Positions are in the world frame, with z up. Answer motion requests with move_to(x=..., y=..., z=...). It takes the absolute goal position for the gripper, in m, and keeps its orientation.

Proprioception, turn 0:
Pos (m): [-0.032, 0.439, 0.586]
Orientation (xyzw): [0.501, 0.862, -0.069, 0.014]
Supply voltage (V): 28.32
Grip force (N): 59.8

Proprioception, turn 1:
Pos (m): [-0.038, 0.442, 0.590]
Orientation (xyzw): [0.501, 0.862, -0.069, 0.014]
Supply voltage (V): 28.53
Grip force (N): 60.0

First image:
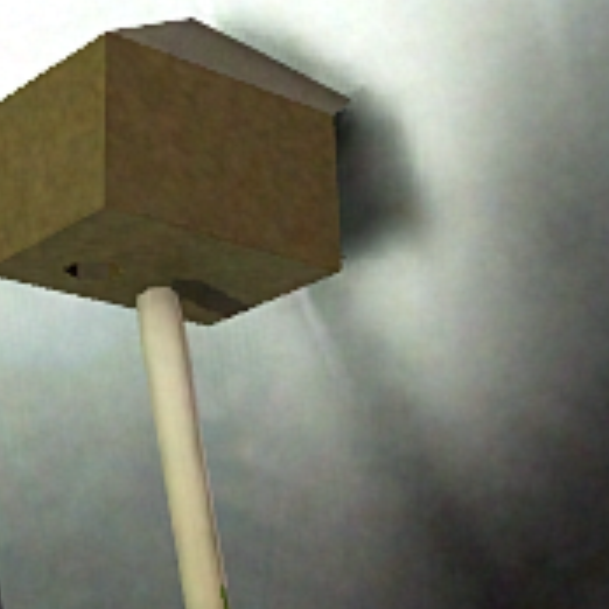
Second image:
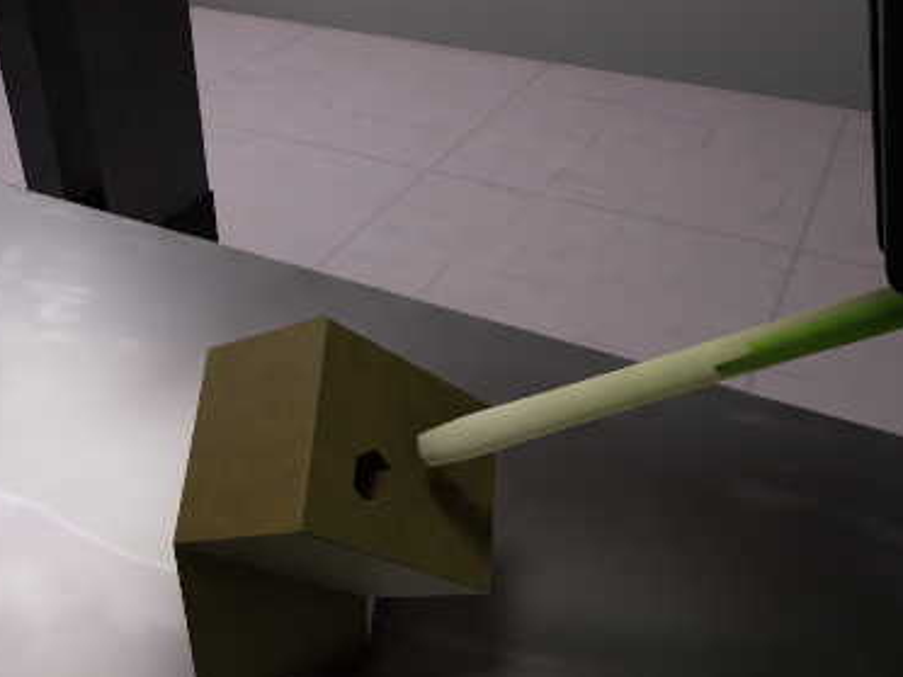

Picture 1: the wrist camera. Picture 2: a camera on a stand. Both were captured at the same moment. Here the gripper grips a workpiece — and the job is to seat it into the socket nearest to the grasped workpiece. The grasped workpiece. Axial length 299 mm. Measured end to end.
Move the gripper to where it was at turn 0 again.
move_to(x=-0.032, y=0.439, z=0.586)
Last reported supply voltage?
28.53 V
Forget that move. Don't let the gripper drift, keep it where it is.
move_to(x=-0.038, y=0.442, z=0.590)
